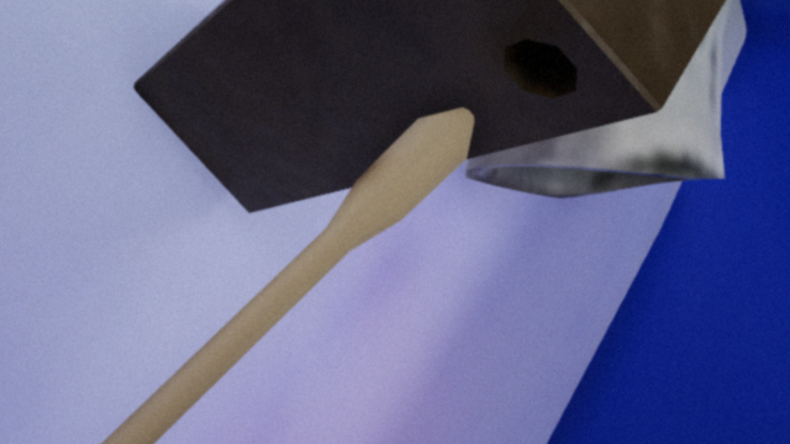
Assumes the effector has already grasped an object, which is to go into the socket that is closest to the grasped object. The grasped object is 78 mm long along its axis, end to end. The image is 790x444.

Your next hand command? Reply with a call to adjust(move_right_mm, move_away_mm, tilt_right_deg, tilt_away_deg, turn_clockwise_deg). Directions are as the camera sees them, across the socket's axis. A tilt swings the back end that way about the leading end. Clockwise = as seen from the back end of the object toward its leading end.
adjust(2.4, -5.4, 7, -6, 0)
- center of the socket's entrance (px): [539, 69]
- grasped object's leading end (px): [466, 114]
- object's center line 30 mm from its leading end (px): [200, 373]
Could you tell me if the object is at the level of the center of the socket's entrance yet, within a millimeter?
no
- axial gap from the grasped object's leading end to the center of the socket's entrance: 3.3 mm
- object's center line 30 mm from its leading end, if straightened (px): [244, 408]
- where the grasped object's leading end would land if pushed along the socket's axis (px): [485, 89]
